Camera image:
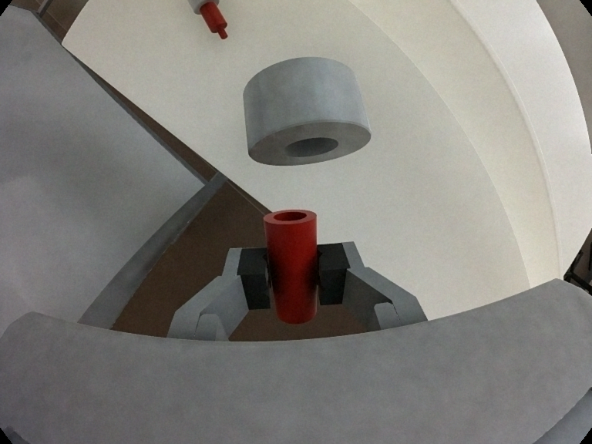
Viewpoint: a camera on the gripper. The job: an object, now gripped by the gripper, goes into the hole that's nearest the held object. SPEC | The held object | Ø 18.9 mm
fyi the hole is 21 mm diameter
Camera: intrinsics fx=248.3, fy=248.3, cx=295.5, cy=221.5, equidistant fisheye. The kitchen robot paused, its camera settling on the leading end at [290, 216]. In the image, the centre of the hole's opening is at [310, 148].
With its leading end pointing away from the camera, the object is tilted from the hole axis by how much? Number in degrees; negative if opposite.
-19
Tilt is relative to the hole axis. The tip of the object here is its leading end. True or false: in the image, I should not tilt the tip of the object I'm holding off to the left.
False
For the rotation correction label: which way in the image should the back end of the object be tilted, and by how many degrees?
Right, 6°
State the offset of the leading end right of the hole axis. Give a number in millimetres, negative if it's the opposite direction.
-11
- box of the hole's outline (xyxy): [283, 137, 338, 157]
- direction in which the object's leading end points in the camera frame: [-0.05, -0.95, -0.29]
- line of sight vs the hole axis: 72°
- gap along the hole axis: 24 mm
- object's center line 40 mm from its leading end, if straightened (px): [305, 323]
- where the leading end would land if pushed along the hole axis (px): [280, 151]
